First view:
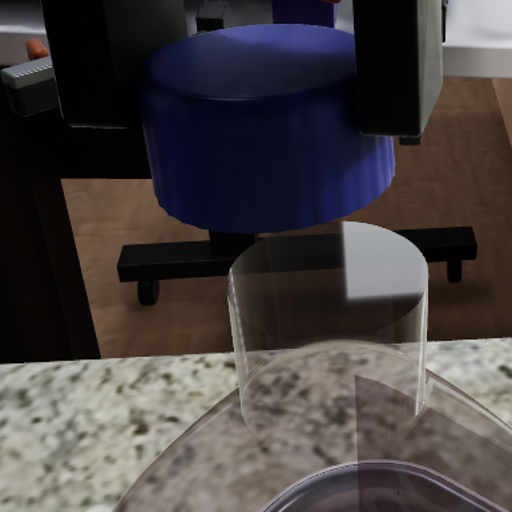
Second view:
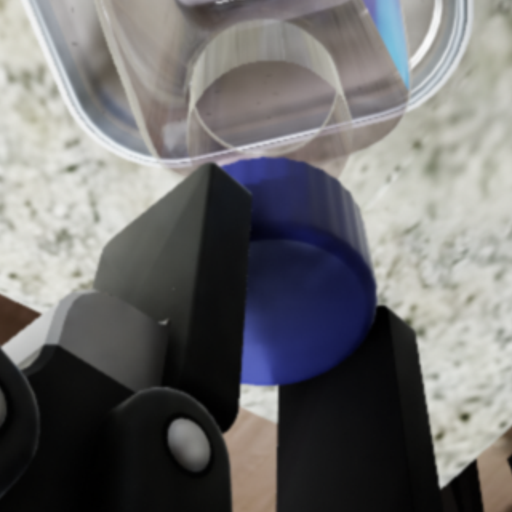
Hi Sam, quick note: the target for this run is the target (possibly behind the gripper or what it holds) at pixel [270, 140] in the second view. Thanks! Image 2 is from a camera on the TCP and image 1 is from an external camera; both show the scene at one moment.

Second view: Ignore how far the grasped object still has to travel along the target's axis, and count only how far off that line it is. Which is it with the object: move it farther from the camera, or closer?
Move it closer to the camera, 13 mm.

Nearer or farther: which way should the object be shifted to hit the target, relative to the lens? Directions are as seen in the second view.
Nearer

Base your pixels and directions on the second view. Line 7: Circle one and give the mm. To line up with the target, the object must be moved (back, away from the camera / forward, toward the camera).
Forward, toward the camera, 13 mm

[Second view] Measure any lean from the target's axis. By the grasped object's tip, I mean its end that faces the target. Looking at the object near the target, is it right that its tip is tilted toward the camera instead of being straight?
Yes

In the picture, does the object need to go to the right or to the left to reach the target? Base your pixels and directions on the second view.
It needs to go to the right.
